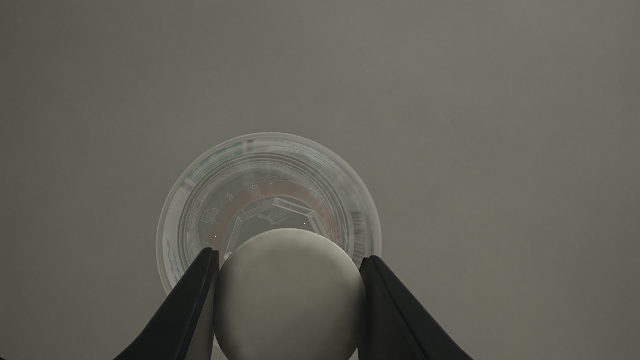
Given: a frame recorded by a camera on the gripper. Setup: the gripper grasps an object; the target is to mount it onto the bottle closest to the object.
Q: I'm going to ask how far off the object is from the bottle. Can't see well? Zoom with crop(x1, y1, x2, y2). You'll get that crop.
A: crop(190, 120, 420, 350)
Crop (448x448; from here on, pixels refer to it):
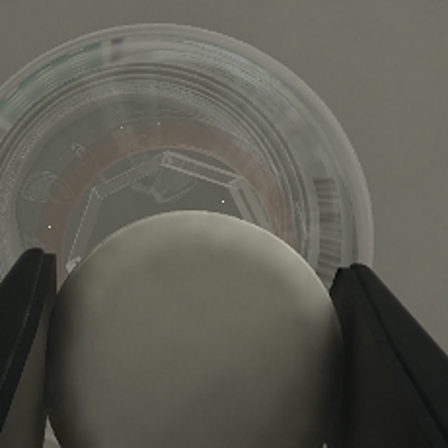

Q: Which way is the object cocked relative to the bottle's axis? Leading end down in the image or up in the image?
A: down

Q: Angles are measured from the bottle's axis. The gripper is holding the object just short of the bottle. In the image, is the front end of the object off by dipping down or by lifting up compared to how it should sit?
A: down

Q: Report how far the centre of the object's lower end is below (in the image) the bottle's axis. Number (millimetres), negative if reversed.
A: 8.9

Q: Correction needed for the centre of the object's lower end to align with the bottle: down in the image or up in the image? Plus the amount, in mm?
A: up, 8.9 mm

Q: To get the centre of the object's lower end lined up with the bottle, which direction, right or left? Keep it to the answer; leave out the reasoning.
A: left

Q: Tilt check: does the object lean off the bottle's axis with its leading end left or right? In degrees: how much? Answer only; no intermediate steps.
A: right, 1°

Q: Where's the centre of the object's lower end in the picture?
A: (189, 356)

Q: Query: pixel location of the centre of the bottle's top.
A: (175, 258)

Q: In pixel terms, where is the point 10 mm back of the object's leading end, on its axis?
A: (195, 366)

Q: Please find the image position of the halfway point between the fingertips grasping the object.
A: (183, 279)

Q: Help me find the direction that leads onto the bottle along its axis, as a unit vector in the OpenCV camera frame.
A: [-0.12, 0.06, 0.99]

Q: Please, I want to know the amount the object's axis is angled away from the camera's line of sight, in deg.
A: 6°

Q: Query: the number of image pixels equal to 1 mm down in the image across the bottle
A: 9.2

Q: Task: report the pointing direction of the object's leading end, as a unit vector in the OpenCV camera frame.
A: [-0.11, 0.10, 0.99]

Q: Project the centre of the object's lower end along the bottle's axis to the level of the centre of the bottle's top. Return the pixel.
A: (181, 341)
